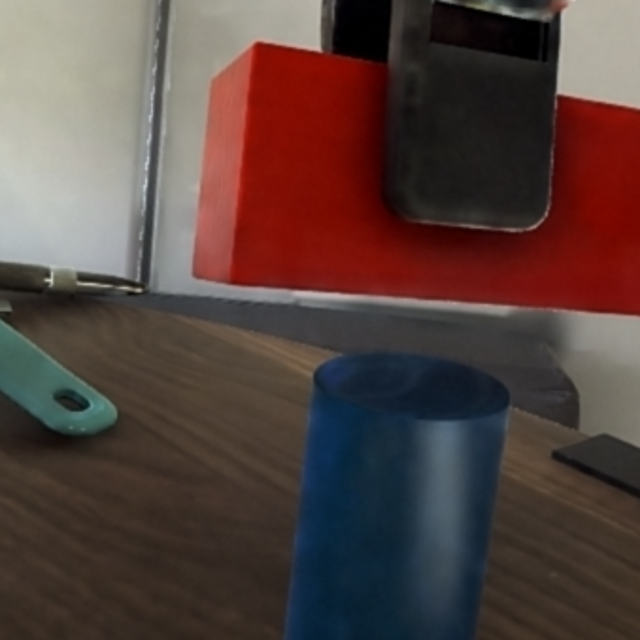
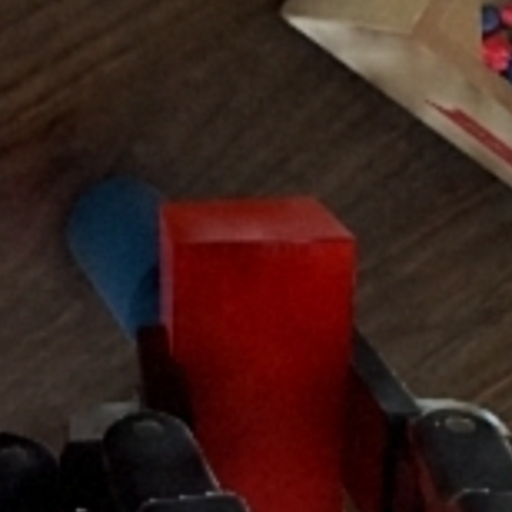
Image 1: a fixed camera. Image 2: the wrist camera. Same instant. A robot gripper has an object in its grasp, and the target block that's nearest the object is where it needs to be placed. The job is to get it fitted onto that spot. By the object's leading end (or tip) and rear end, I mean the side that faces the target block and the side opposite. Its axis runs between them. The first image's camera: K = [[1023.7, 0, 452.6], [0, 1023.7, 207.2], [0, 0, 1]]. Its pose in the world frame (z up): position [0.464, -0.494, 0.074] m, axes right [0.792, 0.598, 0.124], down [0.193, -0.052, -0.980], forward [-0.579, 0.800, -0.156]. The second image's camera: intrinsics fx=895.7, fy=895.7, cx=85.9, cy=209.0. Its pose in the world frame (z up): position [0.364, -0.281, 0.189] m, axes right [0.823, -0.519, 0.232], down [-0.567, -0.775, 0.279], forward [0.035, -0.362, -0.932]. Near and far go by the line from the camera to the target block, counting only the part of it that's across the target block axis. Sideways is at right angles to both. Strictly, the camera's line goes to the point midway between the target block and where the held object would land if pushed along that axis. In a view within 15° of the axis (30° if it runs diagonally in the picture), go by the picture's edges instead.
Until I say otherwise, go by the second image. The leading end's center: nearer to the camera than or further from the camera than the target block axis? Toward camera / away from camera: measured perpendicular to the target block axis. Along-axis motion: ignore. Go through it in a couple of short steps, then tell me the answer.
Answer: The second image: leading end at (235, 345), target block at (195, 311)
The first image: leading end at (420, 297), target block at (413, 382)
Let g be the gap along the axis, d the offset away from the second image's camera, and s the offset to the right in the second image
s ≈ 1.5 mm
In the second image it looks 10.1 mm out along the axis: 0.51 g + 0.86 d - 0.01 s = 10.1
In the first image it looks 11.9 mm out along the axis: 0.95 g - 0.28 d - 0.16 s = 11.9
Solving: g = 13.8 mm, d = 3.6 mm
=> Further
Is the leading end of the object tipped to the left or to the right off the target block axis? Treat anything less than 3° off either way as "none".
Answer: Right
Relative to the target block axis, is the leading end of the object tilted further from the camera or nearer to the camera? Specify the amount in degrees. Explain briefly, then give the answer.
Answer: Leading end at (235, 345)
20 mm back along its center line: (254, 389)
If it were straight, that would be at (278, 392)
The difference has a component of 16.9 px nearer to the camera
At about 4.67 px/mm, that's 16.9 / 4.67 = 3.6 mm
Its rear end leans asin(3.6 / 20) = 10° that way, so its leading end points further from the camera
=> 10° further
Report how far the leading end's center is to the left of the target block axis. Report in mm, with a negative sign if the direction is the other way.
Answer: -1.5
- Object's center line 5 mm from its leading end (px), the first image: (423, 262)
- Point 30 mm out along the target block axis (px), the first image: (437, 183)
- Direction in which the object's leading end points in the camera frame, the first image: [-0.08, 0.99, -0.07]
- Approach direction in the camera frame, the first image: [-0.12, 0.98, 0.16]
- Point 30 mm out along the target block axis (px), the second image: (252, 376)
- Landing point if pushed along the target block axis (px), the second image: (210, 318)
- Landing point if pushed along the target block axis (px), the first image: (409, 390)
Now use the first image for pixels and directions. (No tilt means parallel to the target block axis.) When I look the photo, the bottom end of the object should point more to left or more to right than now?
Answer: left
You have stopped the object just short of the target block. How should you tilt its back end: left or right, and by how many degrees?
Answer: Right, 2°
